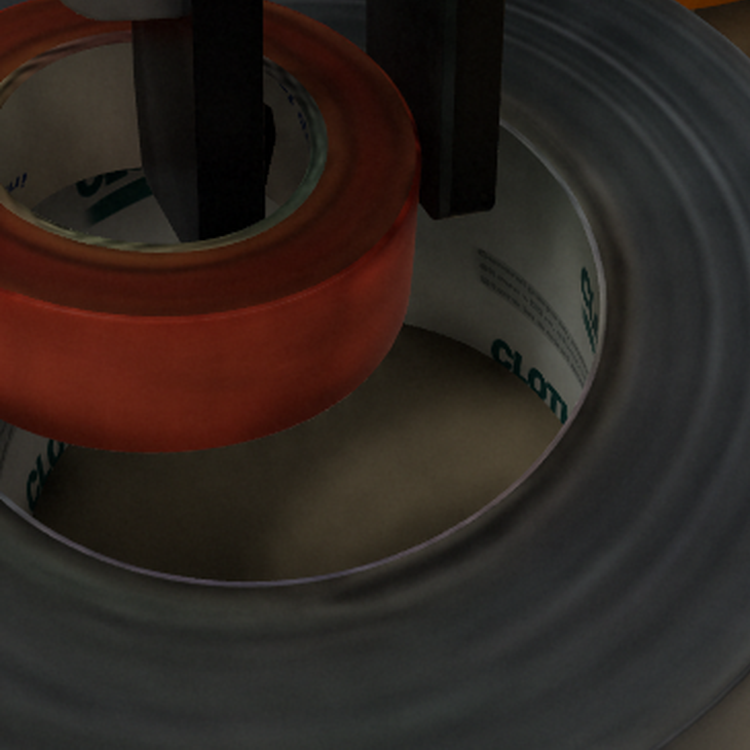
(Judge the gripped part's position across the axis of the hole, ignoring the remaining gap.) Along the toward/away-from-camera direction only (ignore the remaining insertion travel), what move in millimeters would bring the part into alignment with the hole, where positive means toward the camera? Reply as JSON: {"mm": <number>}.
{"mm": -2}
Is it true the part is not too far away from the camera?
Yes
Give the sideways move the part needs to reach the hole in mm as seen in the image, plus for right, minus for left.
+12 mm
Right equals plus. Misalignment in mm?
-12 mm
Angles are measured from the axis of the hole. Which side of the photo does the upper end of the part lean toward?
The right.
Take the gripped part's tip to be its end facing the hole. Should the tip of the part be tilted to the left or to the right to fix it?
The tip should be tilted to the right.
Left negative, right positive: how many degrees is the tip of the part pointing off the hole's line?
-9°
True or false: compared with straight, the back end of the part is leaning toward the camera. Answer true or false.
false
